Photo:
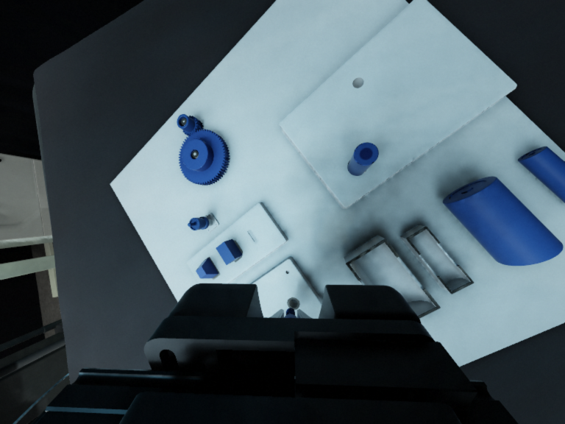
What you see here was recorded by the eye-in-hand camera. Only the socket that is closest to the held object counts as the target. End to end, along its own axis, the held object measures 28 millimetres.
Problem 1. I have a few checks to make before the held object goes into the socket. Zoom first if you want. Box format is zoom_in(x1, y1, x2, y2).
zoom_in(240, 260, 340, 360)
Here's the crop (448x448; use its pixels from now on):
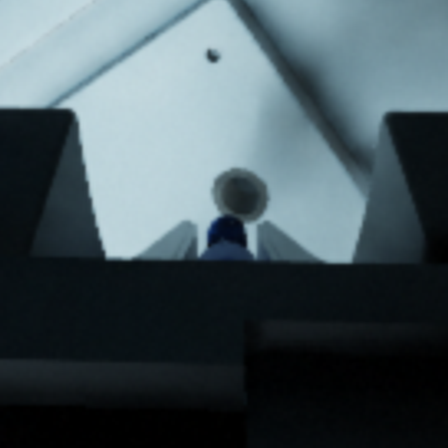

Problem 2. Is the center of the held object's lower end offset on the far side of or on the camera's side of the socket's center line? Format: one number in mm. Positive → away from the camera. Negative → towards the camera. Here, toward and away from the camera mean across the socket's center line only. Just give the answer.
0

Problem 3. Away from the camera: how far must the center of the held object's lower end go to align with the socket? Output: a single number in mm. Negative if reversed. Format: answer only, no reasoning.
0

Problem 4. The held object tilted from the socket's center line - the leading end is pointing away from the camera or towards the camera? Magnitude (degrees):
14 degrees away

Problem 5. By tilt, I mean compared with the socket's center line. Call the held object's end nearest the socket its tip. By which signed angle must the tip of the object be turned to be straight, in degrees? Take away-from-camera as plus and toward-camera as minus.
-14°

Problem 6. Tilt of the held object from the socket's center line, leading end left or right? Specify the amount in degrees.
7 degrees left
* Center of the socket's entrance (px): (240,195)
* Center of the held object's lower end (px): (226,235)
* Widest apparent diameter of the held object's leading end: 44 px
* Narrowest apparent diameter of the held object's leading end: 40 px
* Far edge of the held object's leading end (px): (220,255)
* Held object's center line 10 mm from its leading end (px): (226,255)
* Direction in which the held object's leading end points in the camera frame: [0.05, 0.17, 0.98]
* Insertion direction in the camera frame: [0.25, -0.02, 0.97]
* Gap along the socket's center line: 15 mm
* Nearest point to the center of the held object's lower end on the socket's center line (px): (226,233)
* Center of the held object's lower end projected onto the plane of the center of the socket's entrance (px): (240,197)
